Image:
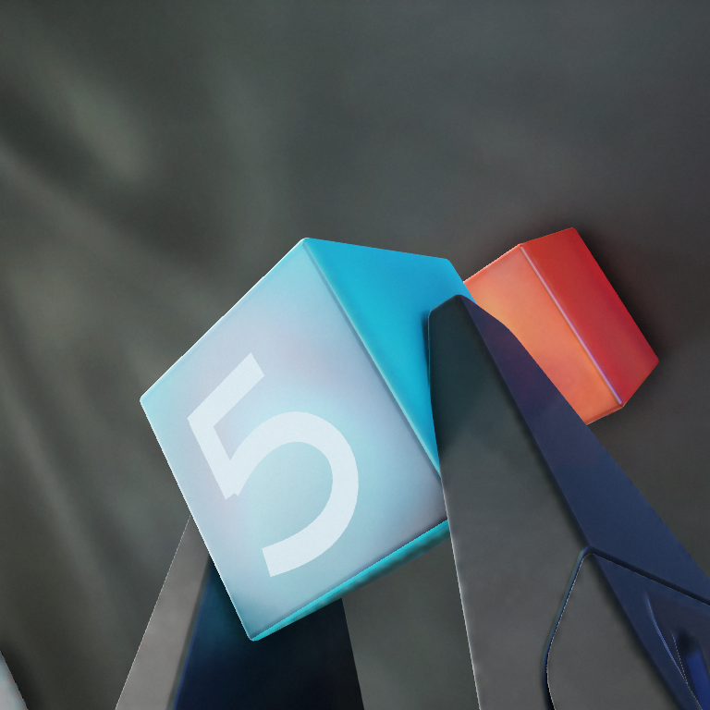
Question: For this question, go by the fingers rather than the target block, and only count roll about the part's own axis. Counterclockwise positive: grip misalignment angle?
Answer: +8°

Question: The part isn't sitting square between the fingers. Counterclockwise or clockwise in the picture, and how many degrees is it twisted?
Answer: Counterclockwise, 8°

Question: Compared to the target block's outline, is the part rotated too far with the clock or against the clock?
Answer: against

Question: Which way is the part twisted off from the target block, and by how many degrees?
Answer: Counterclockwise, 5°

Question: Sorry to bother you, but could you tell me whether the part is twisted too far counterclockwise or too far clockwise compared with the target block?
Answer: Counterclockwise

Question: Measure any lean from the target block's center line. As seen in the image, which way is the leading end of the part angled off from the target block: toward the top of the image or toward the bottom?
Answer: bottom

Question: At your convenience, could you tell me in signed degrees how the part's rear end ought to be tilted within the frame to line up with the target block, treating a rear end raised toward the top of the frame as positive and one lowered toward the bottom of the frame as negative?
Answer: -10°

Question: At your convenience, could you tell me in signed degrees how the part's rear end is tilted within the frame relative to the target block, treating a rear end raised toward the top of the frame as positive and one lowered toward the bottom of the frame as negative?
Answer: +10°

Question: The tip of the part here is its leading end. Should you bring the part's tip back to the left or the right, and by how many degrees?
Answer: The left, 4°

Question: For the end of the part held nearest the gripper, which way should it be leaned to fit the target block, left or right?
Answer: right

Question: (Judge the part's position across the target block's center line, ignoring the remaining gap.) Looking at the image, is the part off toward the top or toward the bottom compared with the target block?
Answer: It's off toward the top of the image.

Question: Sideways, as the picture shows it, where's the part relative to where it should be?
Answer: Too far right

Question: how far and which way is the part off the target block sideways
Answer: 1.4 mm right

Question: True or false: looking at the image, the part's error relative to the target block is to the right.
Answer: True
